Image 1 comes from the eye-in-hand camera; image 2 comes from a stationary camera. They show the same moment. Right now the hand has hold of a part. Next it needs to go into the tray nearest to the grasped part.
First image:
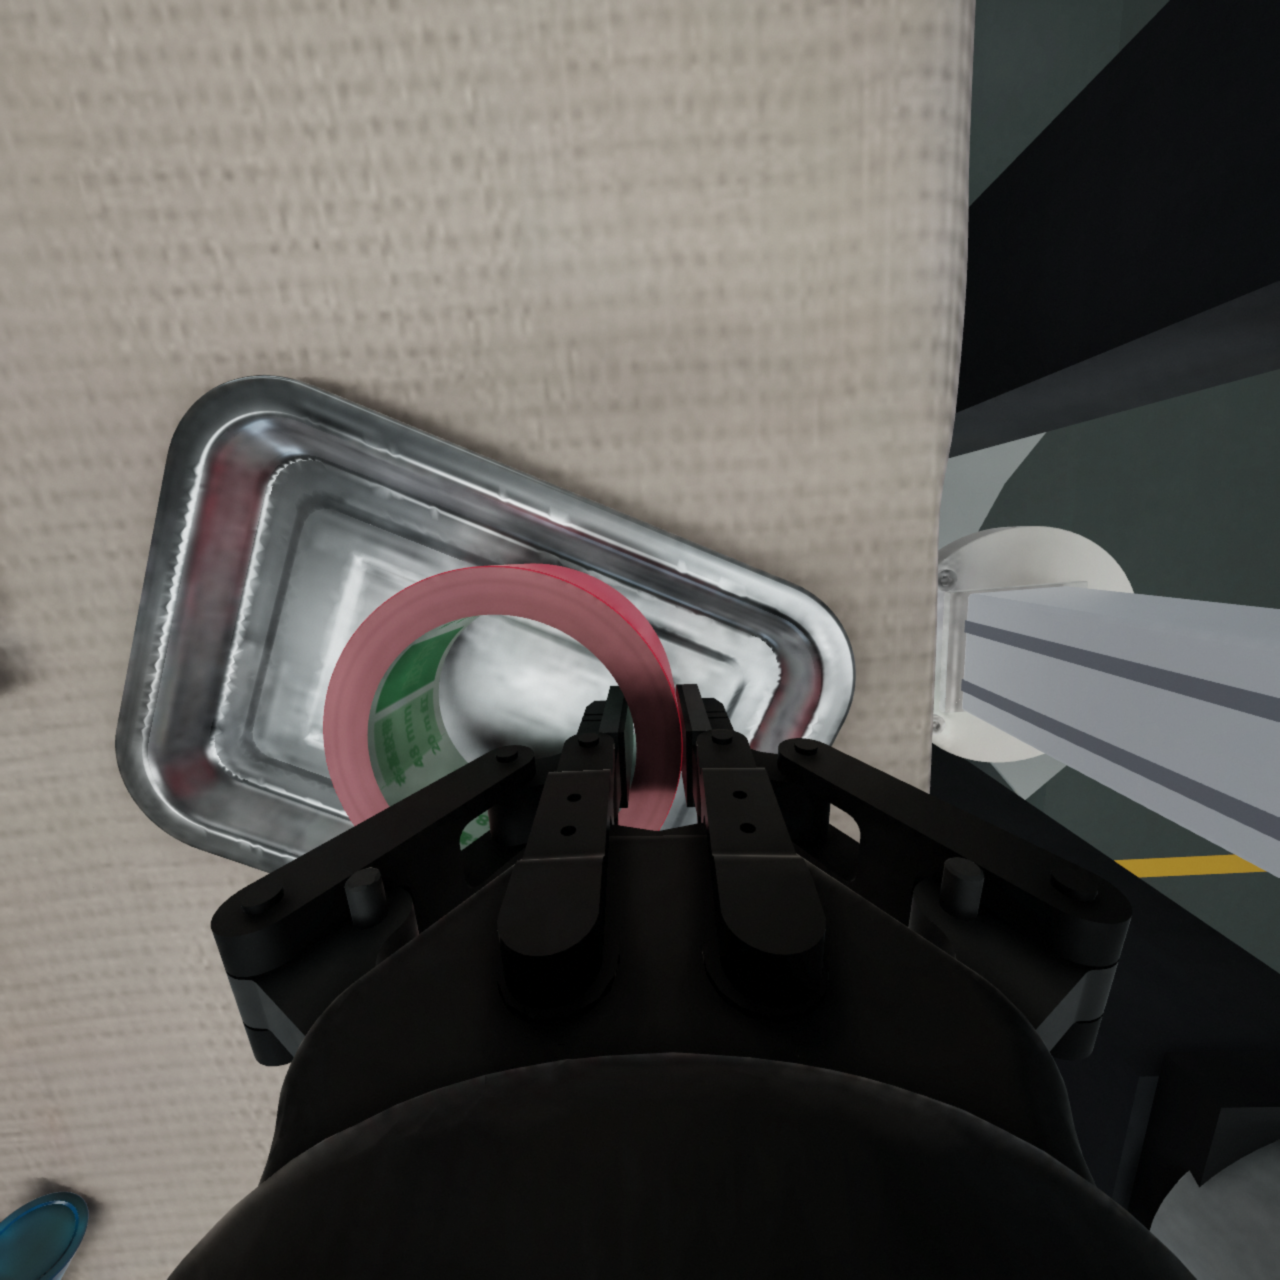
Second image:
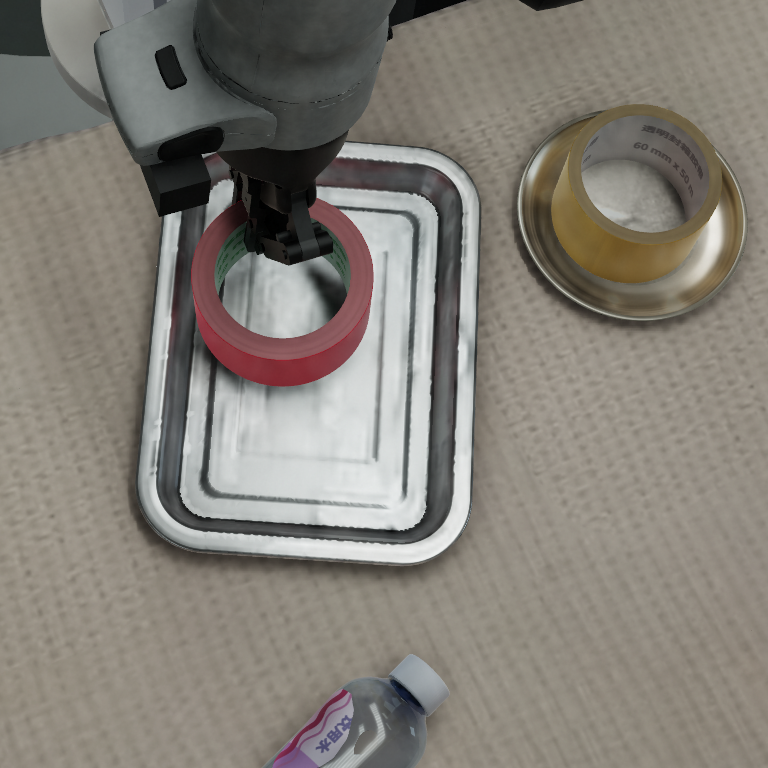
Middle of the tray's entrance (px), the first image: [476, 726]
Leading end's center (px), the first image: [539, 700]
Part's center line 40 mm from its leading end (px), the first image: [507, 740]
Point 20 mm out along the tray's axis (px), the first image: [456, 748]
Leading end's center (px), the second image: [283, 304]
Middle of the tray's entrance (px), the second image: [314, 339]
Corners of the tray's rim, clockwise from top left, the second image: [189, 145], [463, 167], [449, 546], [152, 526]
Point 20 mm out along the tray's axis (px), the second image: [316, 326]
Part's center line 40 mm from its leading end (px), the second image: [282, 278]
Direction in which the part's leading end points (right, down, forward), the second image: [-0.05, 0.32, 0.95]
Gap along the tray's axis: 2.6 mm
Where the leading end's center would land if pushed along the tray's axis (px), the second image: [282, 305]
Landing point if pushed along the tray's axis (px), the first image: [540, 698]
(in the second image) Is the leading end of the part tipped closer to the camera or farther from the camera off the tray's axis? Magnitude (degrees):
Farther, 1 deg
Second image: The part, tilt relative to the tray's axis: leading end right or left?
Right
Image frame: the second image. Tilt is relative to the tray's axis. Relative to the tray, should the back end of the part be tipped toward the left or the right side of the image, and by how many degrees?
Toward the right side, 2 degrees
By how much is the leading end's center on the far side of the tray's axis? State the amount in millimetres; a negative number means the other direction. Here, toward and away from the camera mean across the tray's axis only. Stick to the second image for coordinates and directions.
18.8
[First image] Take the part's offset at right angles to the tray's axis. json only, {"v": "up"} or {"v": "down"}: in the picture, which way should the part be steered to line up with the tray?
{"v": "down"}
